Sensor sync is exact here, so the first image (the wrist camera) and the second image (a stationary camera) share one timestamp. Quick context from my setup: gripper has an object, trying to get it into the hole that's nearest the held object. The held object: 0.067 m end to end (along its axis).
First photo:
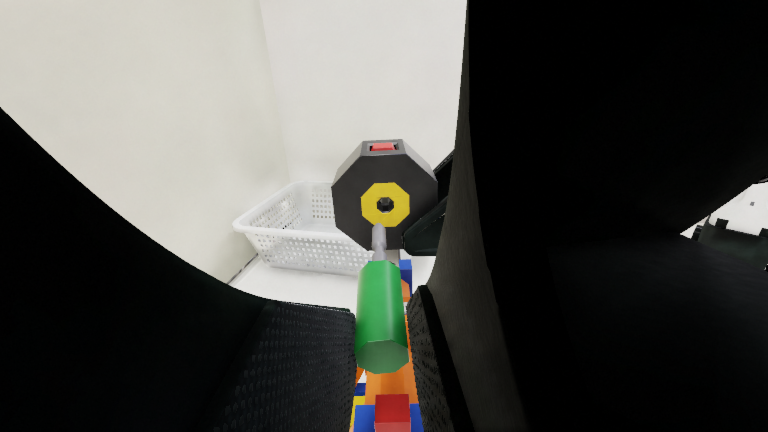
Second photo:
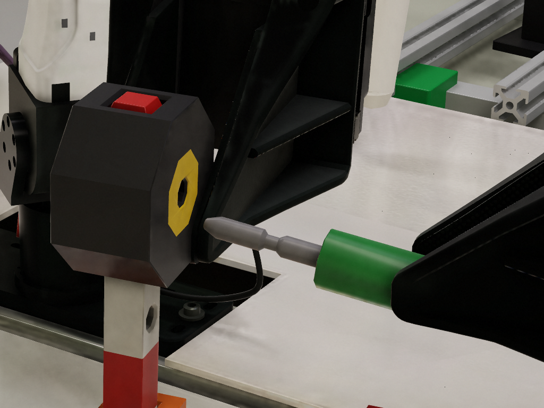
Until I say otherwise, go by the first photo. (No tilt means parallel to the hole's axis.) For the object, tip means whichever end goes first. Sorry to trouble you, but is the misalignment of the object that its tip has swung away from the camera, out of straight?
No
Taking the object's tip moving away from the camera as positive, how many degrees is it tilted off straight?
-7°
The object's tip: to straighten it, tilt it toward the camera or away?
Away, by 7°.
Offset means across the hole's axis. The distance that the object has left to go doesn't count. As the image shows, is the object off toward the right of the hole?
No
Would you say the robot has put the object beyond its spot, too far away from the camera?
Yes
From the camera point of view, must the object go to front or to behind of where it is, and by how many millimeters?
To front, 6.1 mm
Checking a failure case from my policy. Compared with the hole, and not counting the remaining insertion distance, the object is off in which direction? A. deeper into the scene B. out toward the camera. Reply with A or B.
A
